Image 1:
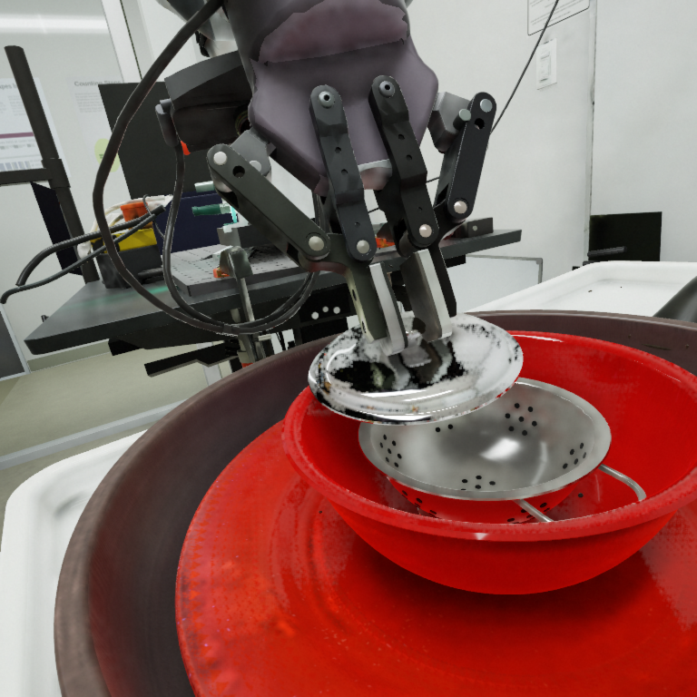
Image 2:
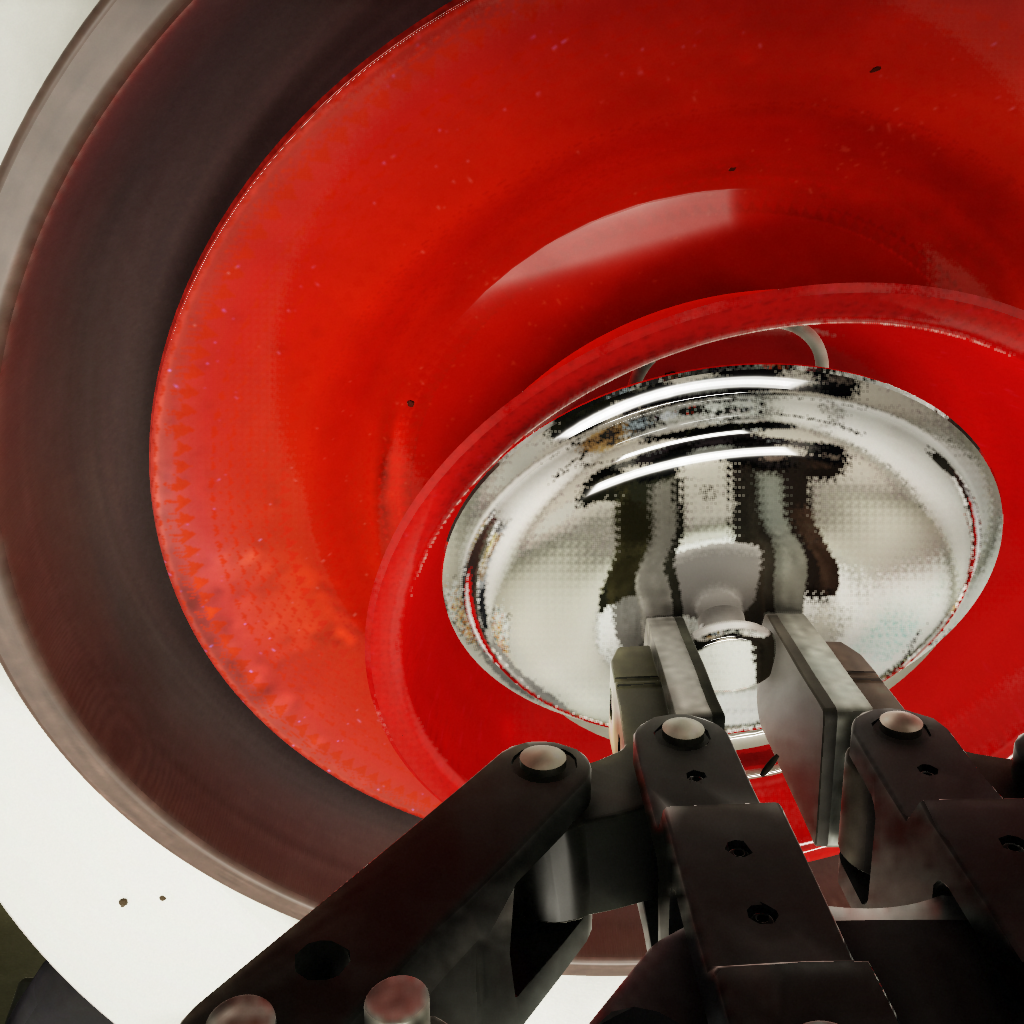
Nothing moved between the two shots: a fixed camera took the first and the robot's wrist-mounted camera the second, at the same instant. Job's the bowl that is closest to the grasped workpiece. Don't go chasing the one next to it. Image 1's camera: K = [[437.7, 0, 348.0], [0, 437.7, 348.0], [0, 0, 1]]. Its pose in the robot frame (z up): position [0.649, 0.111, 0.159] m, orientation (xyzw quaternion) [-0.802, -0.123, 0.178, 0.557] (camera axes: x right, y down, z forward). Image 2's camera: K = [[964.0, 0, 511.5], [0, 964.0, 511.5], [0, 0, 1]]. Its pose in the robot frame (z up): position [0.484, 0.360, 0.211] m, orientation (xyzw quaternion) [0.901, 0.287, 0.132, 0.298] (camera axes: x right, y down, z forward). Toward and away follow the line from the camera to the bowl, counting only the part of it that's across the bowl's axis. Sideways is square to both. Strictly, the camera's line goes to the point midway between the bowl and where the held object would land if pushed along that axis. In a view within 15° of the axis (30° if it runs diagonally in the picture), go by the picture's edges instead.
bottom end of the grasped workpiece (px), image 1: [411, 360]
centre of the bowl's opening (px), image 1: [475, 392]
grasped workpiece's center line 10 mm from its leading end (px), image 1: [408, 341]
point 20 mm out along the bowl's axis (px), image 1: [473, 347]
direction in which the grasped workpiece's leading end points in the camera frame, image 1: [0.18, 0.88, 0.45]
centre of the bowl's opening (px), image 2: [764, 654]
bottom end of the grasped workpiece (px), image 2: [713, 580]
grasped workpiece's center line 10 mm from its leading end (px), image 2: [722, 625]
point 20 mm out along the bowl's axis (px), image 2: [793, 731]
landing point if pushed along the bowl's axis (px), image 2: [702, 549]
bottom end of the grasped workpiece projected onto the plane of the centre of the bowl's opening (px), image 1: [413, 377]
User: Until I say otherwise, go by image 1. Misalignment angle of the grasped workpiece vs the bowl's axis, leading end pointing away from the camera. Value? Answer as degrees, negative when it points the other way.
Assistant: 8.6
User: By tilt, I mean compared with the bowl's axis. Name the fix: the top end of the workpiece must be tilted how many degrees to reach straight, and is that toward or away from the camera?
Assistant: 8.6 degrees away from the camera
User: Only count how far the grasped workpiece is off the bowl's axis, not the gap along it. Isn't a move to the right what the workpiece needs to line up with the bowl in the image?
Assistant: Yes
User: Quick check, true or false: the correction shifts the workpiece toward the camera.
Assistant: True
